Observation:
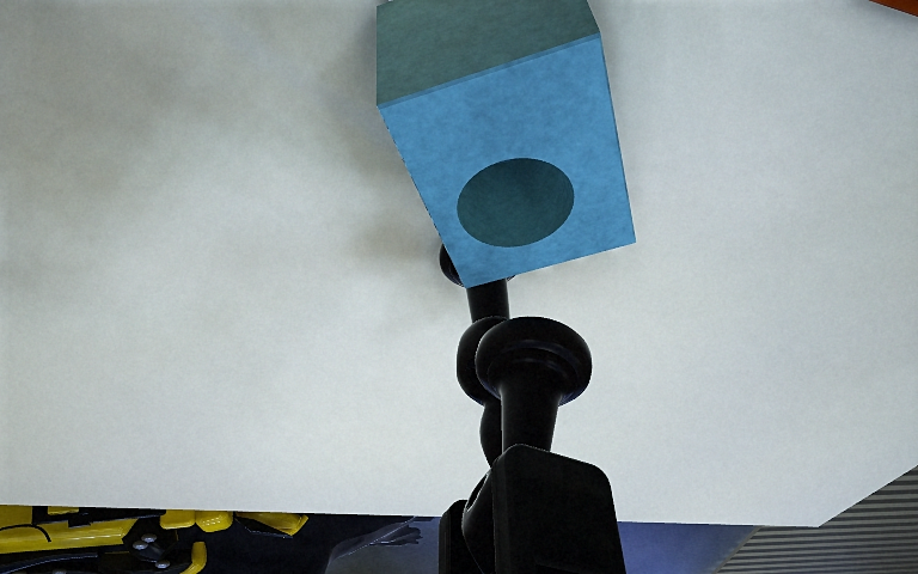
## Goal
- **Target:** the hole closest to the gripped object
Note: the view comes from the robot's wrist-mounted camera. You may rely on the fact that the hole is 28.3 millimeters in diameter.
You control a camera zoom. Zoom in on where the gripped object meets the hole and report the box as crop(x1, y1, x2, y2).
crop(310, 80, 740, 510)
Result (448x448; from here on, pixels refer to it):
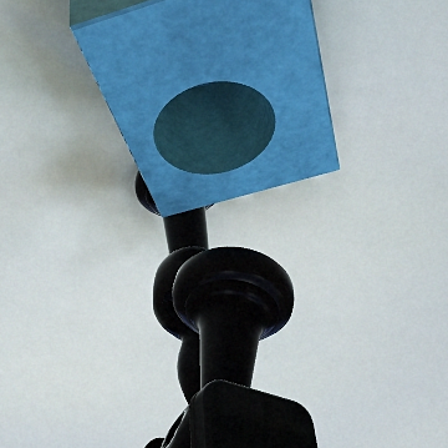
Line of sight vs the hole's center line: 43 degrees

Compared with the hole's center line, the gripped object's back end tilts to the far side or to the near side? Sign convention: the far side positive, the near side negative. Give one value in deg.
-9

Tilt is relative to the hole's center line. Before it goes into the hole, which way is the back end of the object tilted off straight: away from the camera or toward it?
The back end is tilted 9° toward the camera.
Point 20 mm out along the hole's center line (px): (227, 194)
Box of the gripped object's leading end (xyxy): [175, 243, 293, 324]
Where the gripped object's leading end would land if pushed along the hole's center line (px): (214, 183)
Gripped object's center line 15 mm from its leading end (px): (229, 341)

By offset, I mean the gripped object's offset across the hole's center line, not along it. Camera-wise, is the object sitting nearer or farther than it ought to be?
farther

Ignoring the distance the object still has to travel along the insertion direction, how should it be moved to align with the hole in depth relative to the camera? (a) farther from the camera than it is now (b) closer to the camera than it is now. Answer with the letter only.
b
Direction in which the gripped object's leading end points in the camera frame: [0.14, -0.67, 0.73]
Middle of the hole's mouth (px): (214, 130)
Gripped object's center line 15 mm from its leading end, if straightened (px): (244, 346)
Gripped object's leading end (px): (233, 286)
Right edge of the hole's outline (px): (275, 118)
